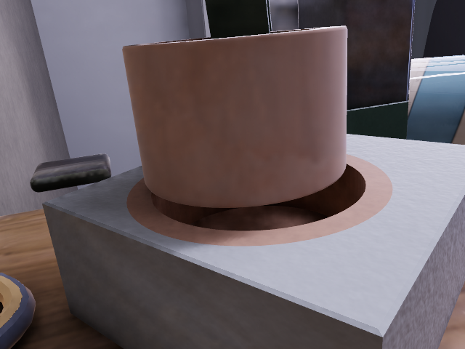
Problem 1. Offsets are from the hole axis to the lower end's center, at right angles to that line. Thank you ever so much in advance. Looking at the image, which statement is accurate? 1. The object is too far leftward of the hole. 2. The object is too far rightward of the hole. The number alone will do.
1

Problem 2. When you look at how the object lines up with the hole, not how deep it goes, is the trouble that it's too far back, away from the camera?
Yes
